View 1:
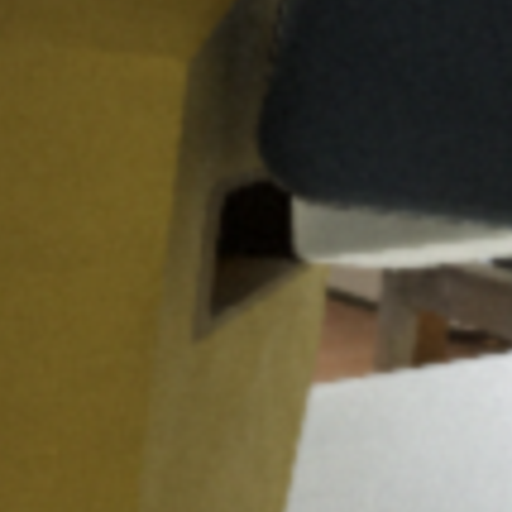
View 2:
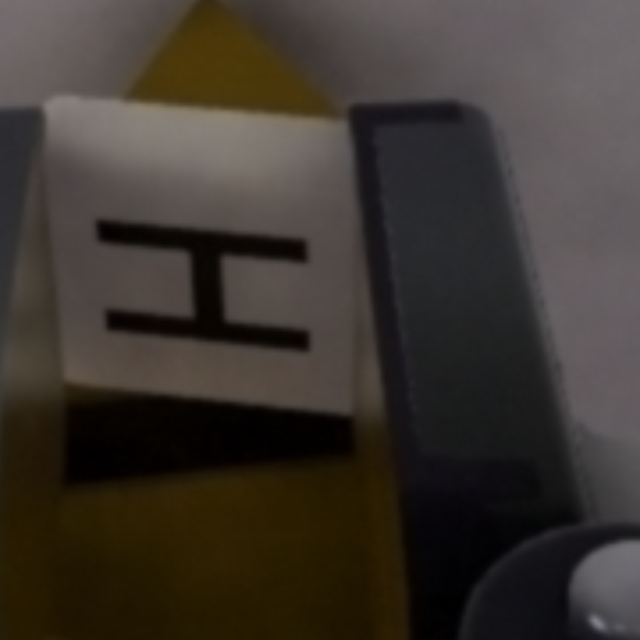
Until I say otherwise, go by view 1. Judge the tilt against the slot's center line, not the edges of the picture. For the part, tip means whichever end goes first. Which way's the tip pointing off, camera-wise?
Away from the camera.
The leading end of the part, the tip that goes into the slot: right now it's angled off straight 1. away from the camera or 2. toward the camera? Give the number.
1
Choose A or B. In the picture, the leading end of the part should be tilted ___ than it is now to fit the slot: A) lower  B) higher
B
